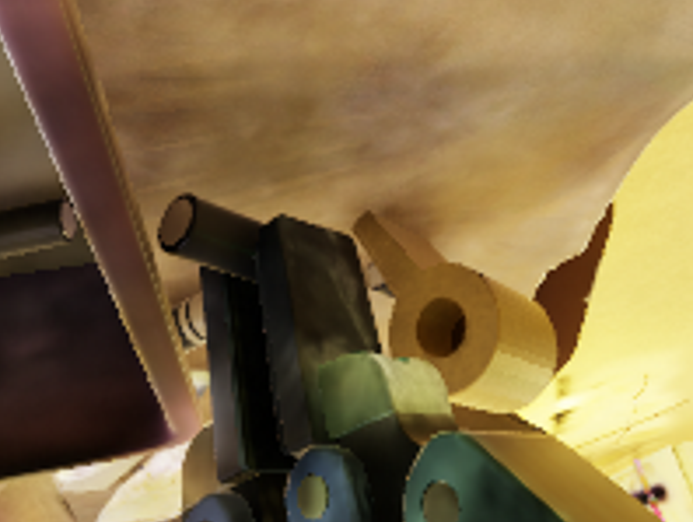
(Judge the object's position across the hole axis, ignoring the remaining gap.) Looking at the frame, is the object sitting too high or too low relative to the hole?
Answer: Too high
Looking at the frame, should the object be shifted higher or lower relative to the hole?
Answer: Lower
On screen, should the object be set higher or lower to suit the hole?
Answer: lower
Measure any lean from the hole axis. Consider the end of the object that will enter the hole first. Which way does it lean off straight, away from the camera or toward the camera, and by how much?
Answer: Toward the camera, 3°
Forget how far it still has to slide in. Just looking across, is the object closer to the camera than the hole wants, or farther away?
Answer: closer
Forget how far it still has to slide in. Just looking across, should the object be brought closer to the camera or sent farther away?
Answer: farther away
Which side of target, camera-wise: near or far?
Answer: Near.
